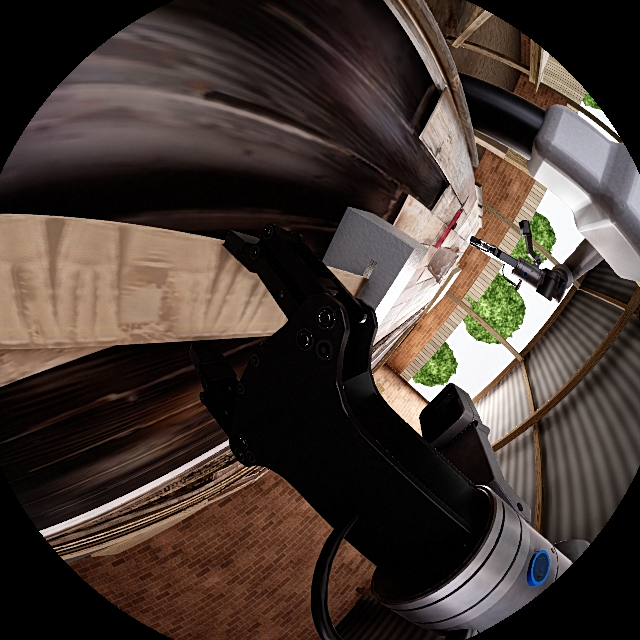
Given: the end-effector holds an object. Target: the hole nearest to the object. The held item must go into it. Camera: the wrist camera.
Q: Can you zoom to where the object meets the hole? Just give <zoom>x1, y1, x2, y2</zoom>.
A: <zoom>90, 180, 440, 530</zoom>
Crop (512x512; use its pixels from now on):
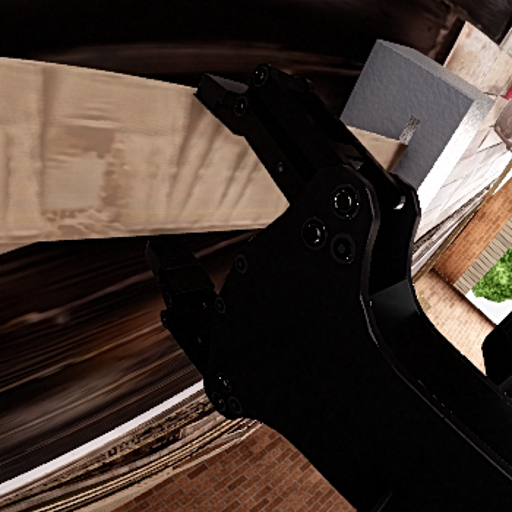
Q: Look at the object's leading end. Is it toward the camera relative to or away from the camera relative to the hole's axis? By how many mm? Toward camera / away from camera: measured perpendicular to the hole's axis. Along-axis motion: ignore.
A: away, 6.9 mm
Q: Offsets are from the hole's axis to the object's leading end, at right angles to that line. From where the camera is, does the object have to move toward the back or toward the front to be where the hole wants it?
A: front
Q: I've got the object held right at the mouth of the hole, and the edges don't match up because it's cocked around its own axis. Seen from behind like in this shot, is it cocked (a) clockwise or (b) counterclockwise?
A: b
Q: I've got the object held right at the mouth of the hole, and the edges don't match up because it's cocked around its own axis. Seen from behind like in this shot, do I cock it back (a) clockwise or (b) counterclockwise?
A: a
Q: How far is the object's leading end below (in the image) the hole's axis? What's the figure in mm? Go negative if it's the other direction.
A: +13.7
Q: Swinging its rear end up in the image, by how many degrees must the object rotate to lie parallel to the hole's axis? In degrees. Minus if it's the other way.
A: -13
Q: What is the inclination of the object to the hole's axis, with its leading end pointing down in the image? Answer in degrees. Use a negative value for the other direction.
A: +13
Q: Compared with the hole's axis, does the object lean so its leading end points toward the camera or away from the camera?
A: away
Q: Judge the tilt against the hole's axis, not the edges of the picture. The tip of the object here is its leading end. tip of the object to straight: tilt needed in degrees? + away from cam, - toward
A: -4°
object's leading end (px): x=383, y=183
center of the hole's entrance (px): x=392, y=159
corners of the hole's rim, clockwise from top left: x=411, y=115, x=420, y=121, x=374, y=199, x=367, y=193
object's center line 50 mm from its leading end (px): x=338, y=179
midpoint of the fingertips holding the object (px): x=184, y=172
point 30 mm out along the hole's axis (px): x=369, y=166
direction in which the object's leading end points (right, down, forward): [0.61, -0.01, 0.79]
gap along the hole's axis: 10.9 mm
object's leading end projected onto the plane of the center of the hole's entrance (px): x=391, y=180
